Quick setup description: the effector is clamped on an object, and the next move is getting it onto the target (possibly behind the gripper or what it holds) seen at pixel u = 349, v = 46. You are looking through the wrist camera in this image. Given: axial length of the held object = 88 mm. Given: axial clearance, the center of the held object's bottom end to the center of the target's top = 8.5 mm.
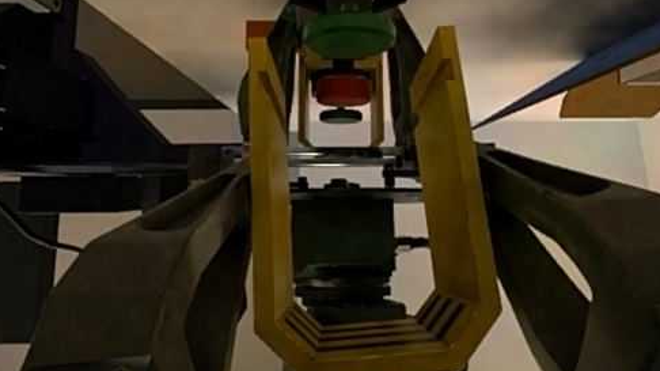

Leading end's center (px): (349, 67)
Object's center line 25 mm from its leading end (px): (355, 138)
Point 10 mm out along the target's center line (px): (349, 74)
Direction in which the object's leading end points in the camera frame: [-0.08, -0.96, 0.28]
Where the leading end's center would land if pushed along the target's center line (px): (348, 43)
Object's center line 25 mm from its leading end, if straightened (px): (350, 140)

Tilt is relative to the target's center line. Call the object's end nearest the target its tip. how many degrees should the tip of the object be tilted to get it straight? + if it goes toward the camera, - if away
+8.0°

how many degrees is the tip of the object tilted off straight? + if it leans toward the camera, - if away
-8.0°

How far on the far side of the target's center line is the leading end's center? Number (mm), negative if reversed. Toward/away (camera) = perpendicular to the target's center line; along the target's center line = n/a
-3.8

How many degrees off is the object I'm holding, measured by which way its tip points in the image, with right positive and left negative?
-4.2°

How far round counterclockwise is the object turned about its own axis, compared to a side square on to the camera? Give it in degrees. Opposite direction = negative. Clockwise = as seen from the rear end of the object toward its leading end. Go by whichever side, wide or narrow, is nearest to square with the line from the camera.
-3.9
